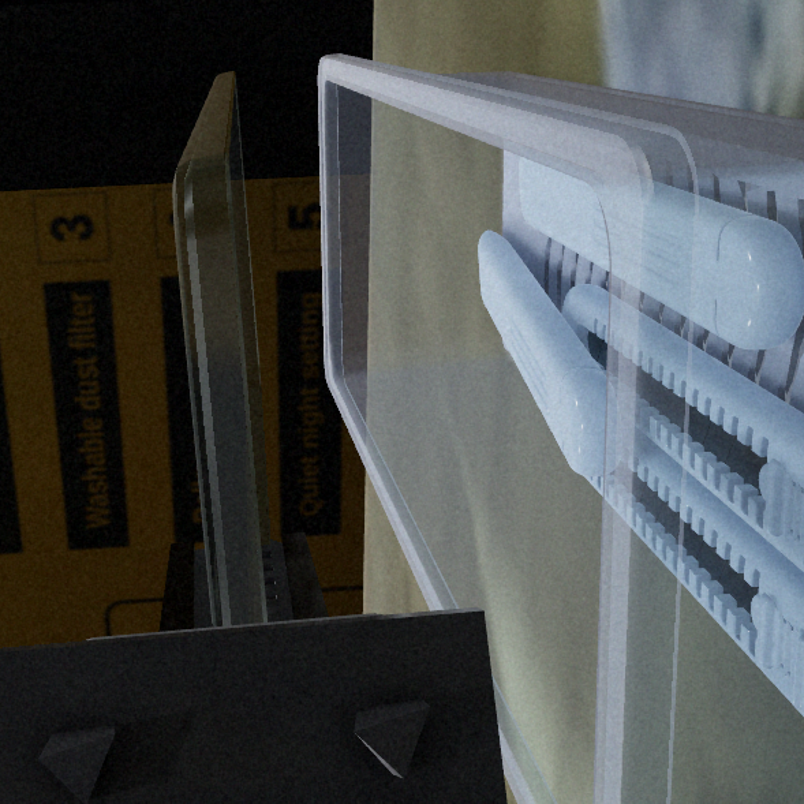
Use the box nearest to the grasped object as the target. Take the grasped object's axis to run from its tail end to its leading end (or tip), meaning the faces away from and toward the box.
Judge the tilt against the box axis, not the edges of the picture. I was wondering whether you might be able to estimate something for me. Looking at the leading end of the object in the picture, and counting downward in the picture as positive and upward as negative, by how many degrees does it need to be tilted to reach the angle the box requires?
+1.6°
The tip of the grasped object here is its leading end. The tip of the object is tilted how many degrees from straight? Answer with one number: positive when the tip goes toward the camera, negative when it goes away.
+4.2°
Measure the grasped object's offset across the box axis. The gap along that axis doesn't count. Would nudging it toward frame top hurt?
Yes
